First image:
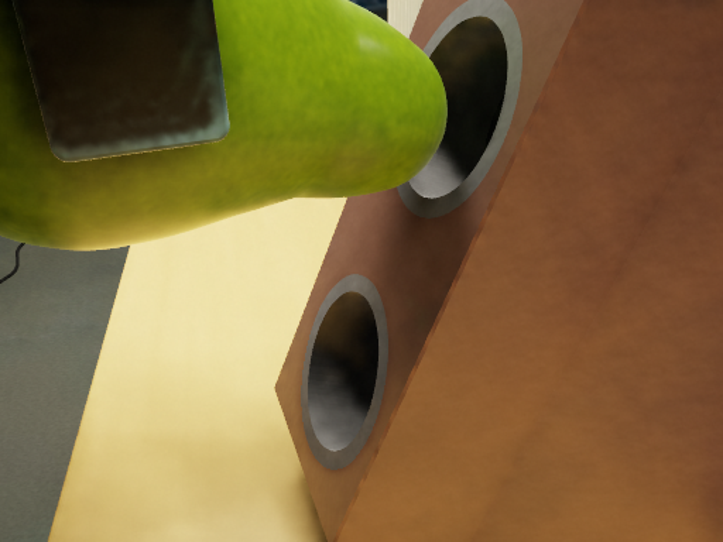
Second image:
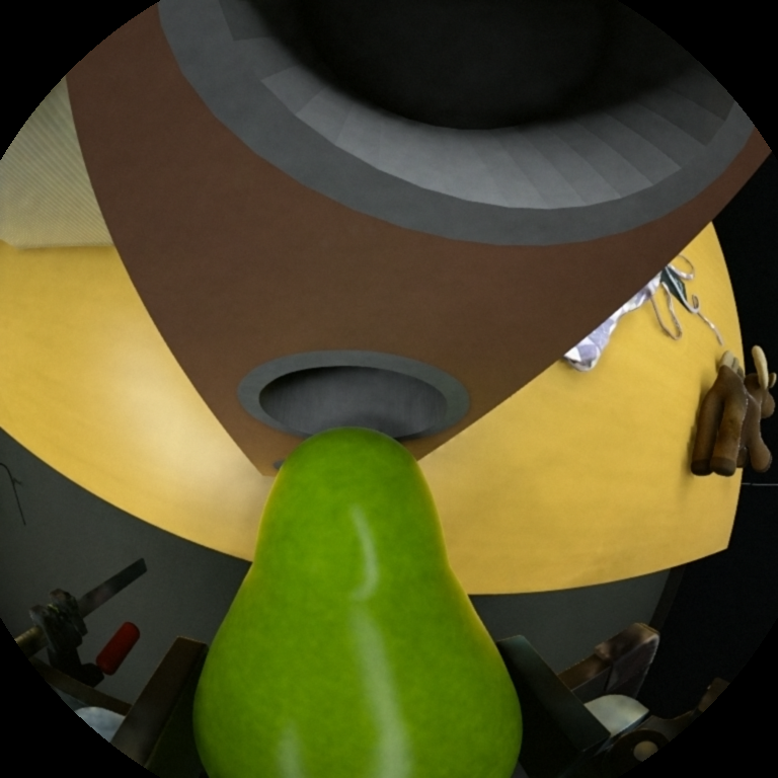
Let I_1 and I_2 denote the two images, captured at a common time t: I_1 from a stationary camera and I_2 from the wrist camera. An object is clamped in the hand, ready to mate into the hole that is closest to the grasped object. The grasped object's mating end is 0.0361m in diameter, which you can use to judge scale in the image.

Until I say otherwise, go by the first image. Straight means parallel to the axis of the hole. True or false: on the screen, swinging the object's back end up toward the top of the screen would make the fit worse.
False
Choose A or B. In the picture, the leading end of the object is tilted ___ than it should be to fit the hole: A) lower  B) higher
B
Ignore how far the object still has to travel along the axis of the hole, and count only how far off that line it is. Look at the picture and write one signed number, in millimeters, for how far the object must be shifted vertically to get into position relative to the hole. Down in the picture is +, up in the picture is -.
-5 mm
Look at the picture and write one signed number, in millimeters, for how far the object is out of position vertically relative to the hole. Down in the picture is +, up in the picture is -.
+5 mm
